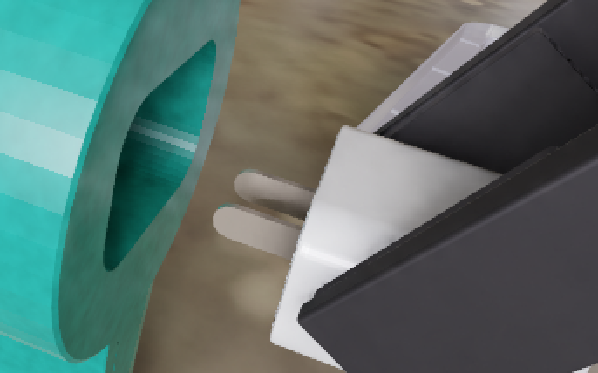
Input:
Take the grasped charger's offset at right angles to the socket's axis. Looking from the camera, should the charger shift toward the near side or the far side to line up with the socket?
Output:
Near side
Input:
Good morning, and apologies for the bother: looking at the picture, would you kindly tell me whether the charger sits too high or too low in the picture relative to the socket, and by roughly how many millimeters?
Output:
Too low, by 4.9 mm
